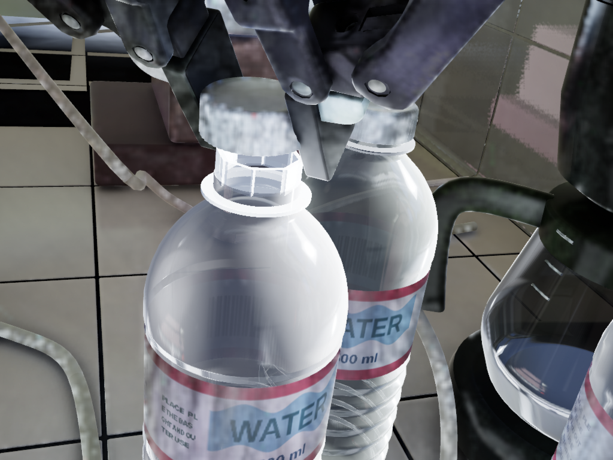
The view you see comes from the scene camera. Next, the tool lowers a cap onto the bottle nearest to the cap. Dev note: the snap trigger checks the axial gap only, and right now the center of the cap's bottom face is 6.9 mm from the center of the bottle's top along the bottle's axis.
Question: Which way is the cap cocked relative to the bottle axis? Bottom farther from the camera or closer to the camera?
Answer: Farther
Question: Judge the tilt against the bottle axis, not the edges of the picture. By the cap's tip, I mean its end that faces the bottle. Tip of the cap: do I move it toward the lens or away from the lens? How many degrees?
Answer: Toward the lens, 3.1°
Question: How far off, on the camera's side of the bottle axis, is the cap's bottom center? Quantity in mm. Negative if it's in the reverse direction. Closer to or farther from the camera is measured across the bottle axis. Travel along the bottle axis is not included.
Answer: 3
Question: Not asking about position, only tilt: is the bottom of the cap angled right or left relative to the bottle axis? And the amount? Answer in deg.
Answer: 1.4° right
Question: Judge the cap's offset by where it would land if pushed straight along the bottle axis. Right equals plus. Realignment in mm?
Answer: 2 mm
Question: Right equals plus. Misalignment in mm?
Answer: -2 mm
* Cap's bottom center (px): (254, 133)
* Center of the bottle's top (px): (259, 153)
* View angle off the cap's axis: 67.2°
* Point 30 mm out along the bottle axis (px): (269, 45)
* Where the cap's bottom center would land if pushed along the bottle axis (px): (252, 157)
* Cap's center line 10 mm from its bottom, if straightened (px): (257, 97)
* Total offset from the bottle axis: 4 mm
